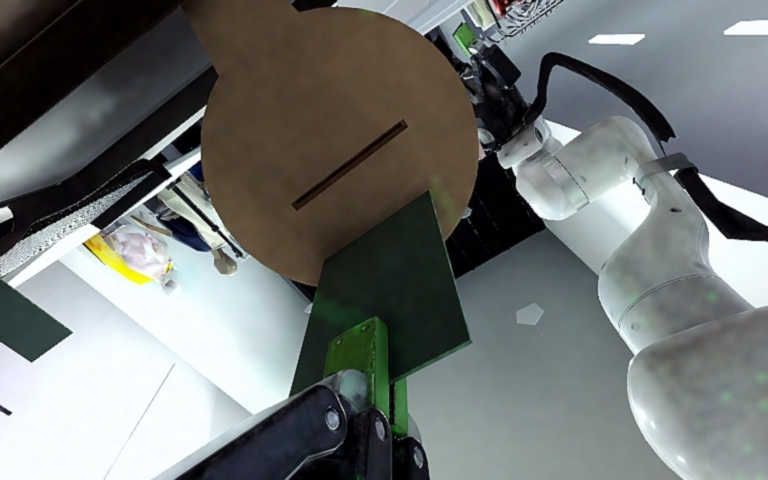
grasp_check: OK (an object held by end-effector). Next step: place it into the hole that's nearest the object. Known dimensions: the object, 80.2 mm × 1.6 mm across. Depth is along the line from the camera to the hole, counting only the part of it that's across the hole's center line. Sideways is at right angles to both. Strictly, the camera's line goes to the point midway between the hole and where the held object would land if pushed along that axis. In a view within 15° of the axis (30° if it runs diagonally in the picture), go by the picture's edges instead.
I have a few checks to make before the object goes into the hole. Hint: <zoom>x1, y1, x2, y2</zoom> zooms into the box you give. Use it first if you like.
<zoom>240, 60, 510, 330</zoom>
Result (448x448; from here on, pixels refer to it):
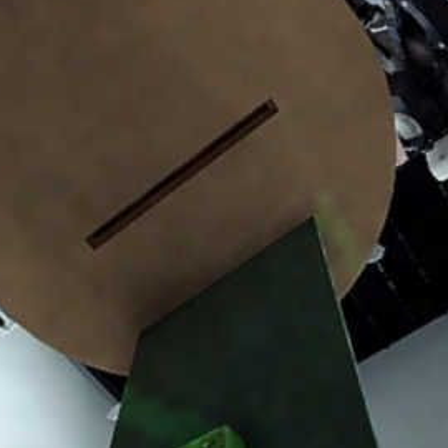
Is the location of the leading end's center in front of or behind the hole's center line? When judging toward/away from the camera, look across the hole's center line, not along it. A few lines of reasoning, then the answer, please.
Leading end at (223, 278), hole at (181, 175)
Gap along the axis ≈ 12.2 mm
Pushed straight in, it lands at (218, 268)
Its miss has a component of 98.9 px away from the viewer
Scale that way ≈ 2.61 px/mm
Offset = 98.9 / 2.61 = 37.9 mm
Final answer: Behind
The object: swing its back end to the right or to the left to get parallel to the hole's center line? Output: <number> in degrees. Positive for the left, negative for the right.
-13
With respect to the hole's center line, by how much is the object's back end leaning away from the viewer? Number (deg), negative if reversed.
3
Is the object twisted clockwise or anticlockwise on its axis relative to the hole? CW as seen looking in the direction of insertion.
Anticlockwise
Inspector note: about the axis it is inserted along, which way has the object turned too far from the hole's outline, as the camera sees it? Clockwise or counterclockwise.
counterclockwise
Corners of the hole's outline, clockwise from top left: (84, 239), (271, 97), (279, 110), (94, 250)
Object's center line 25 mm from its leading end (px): (221, 312)
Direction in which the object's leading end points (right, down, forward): [0.00, -0.49, 0.87]
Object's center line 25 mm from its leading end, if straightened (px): (235, 301)
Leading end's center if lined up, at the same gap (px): (184, 181)
